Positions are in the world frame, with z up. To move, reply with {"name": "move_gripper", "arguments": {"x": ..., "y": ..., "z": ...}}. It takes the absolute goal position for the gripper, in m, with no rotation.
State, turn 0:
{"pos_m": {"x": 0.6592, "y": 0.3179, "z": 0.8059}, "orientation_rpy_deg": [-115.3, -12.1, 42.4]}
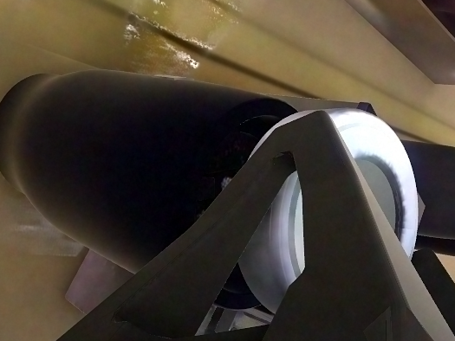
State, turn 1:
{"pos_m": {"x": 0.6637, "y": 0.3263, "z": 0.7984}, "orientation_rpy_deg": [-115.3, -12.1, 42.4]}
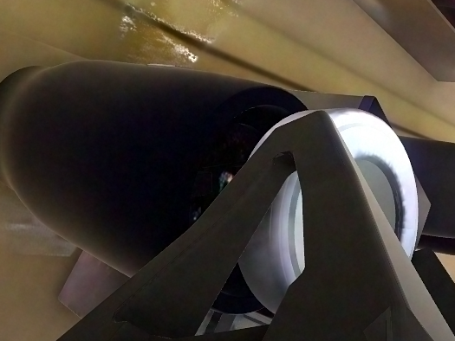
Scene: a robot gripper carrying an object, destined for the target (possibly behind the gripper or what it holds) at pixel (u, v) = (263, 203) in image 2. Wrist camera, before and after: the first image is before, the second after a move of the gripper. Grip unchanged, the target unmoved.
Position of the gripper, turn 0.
{"x": 0.6592, "y": 0.3179, "z": 0.8059}
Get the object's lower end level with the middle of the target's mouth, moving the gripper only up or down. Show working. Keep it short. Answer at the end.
Now at {"x": 0.6637, "y": 0.3263, "z": 0.7984}
Move by {"x": 0.0000, "y": 0.0000, "z": -0.0244}
x: 0.6637 + 0.0000 = 0.6637
y: 0.3263 + 0.0000 = 0.3263
z: 0.7984 - 0.0244 = 0.7740
So: {"name": "move_gripper", "arguments": {"x": 0.6637, "y": 0.3263, "z": 0.7740}}
